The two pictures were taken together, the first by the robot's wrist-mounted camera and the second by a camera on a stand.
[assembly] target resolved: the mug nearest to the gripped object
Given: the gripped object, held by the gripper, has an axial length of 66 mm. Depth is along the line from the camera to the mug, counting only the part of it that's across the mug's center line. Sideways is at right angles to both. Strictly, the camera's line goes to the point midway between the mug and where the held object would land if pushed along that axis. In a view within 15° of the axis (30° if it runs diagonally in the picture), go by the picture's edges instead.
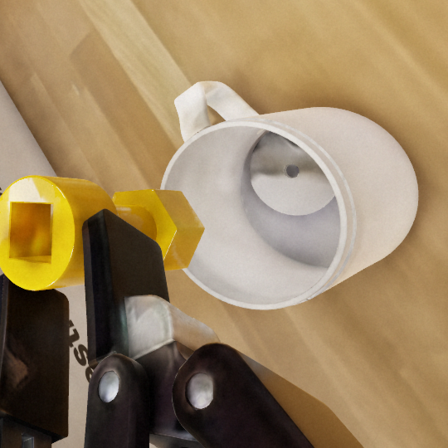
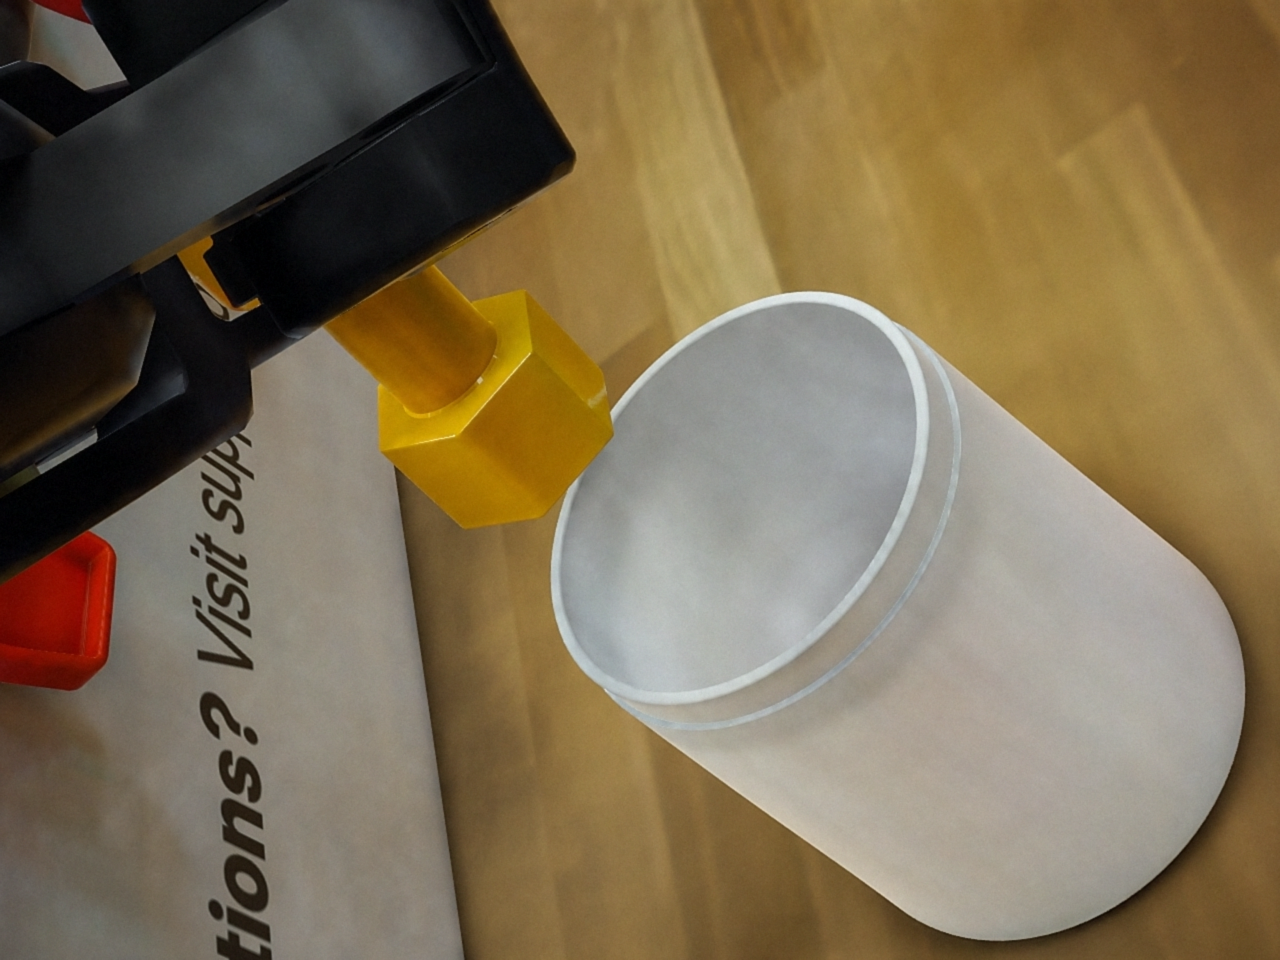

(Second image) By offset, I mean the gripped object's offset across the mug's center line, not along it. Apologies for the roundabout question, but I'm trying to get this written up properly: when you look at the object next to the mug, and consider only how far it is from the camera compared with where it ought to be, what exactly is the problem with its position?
It's too far from the camera
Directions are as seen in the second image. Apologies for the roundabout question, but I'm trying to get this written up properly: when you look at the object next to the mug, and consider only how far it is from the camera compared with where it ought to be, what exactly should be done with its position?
Move it closer to the camera
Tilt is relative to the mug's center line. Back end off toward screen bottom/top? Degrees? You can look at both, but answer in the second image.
Toward screen top, 7°
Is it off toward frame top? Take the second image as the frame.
No
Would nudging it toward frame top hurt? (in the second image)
No
